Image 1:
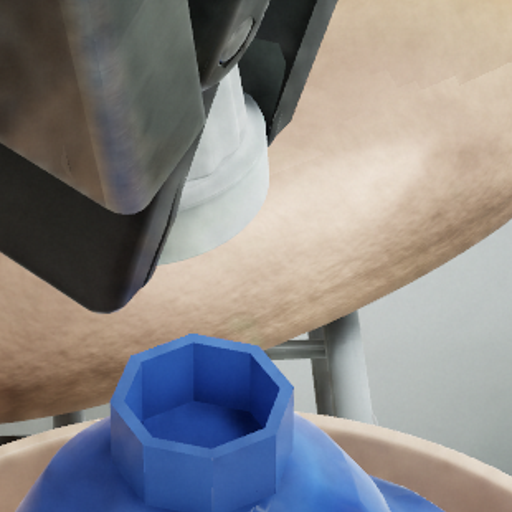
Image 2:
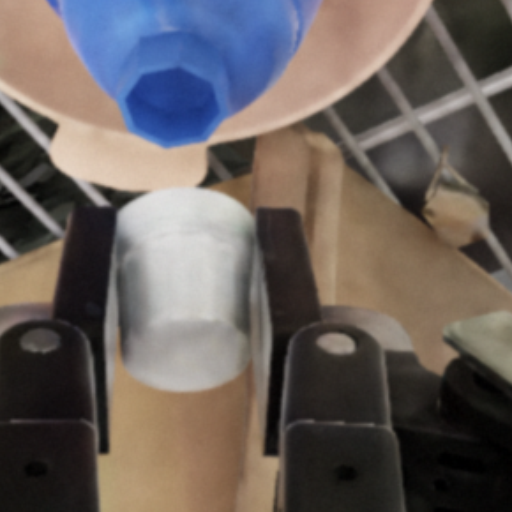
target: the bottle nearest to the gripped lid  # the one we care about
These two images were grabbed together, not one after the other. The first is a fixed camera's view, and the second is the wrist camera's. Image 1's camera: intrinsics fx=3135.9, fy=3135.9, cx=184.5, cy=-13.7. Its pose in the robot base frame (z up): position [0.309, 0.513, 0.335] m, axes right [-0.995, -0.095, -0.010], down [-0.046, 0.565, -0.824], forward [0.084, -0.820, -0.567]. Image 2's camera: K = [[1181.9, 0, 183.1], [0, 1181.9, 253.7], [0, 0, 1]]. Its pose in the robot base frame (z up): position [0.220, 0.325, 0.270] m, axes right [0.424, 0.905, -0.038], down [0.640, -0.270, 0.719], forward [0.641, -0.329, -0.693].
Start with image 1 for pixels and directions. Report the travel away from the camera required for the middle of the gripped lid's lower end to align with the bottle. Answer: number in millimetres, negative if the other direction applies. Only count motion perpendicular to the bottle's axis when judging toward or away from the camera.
0

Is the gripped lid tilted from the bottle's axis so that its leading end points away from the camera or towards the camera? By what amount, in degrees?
Away, 1°

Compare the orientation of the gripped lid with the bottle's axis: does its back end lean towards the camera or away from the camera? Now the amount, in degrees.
Towards, 1°

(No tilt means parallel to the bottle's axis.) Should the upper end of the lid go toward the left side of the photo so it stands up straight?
No

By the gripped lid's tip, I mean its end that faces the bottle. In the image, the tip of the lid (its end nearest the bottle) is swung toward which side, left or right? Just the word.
right

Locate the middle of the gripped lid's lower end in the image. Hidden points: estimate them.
(151, 190)

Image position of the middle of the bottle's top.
(202, 394)

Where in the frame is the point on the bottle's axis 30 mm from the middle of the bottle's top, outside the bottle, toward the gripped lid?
(200, 172)

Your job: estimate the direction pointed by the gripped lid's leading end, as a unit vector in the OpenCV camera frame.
[0.12, 0.81, 0.58]

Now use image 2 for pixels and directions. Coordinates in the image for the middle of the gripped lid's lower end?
(181, 237)

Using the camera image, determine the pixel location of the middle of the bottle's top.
(172, 105)

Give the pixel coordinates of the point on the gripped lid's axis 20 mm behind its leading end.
(185, 340)

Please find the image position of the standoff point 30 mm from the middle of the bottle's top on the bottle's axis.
(164, 227)

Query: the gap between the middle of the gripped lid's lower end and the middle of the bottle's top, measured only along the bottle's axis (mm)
28 mm

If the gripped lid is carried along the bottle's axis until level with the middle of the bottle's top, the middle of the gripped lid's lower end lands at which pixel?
(187, 125)

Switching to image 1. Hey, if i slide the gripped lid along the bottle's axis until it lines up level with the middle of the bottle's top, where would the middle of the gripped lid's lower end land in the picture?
(155, 394)

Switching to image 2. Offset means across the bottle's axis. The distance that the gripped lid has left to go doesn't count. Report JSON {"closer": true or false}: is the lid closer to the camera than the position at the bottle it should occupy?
{"closer": false}

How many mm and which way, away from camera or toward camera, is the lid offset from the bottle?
4 mm away from the camera.
